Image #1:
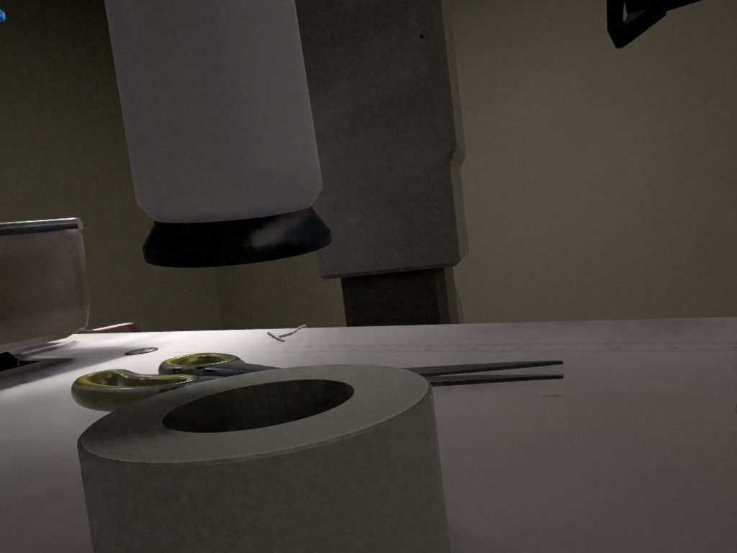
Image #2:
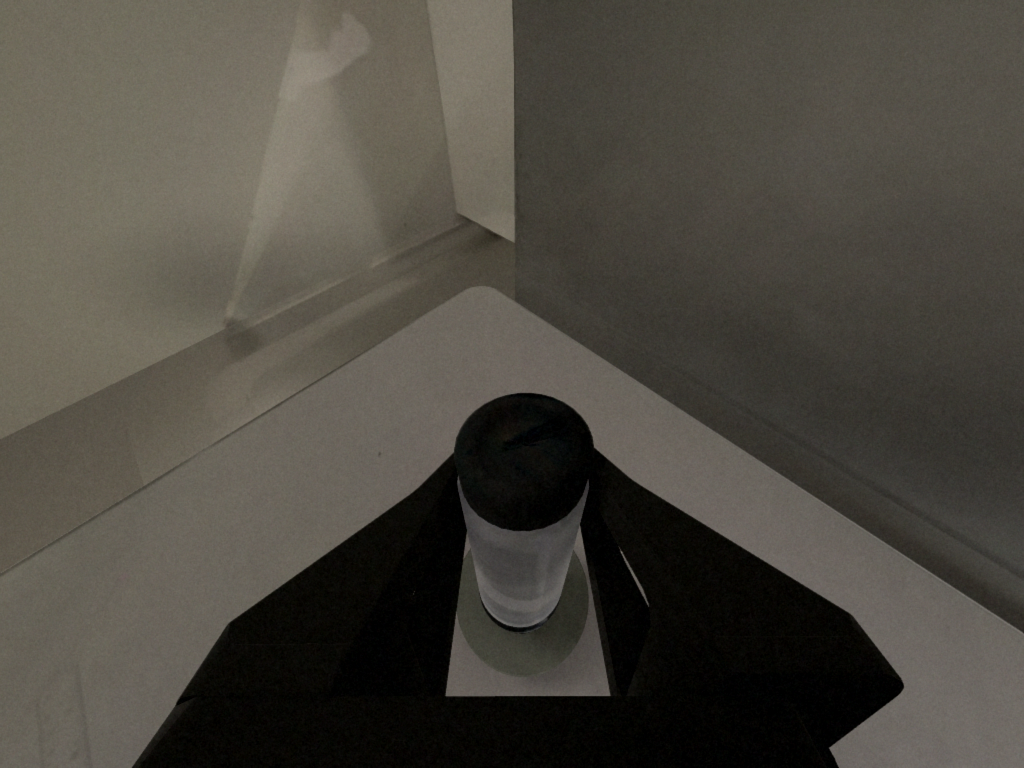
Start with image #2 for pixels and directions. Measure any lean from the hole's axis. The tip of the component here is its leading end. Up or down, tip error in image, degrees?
Down 8°
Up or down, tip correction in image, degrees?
Up 8°
